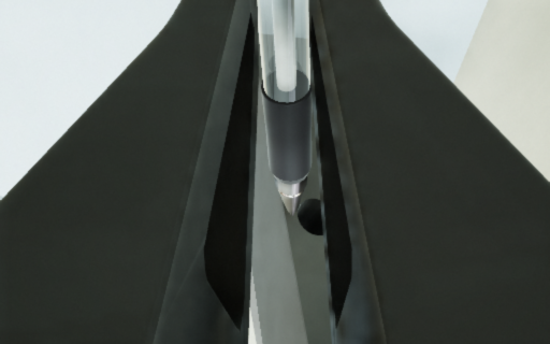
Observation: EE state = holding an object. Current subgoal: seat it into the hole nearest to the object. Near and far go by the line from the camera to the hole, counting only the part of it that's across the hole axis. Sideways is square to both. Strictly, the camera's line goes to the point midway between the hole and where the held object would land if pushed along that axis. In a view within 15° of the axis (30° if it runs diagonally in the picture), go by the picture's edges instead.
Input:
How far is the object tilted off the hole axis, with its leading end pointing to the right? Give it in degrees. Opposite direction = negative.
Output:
+19

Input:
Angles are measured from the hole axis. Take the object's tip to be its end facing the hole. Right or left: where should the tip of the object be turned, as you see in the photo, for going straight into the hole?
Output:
left

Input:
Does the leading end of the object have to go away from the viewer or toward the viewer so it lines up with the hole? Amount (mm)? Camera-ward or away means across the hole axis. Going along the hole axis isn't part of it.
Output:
5.7 mm away
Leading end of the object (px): (292, 214)
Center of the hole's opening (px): (316, 216)
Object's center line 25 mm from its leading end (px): (290, 163)
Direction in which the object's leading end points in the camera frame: [0.05, 0.56, 0.82]
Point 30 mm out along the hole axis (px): (361, 165)
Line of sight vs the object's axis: 30°
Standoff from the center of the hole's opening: 1.4 mm
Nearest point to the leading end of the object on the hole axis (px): (318, 214)
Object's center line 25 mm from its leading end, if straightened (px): (326, 171)
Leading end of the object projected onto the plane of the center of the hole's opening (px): (290, 216)
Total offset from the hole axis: 8.0 mm
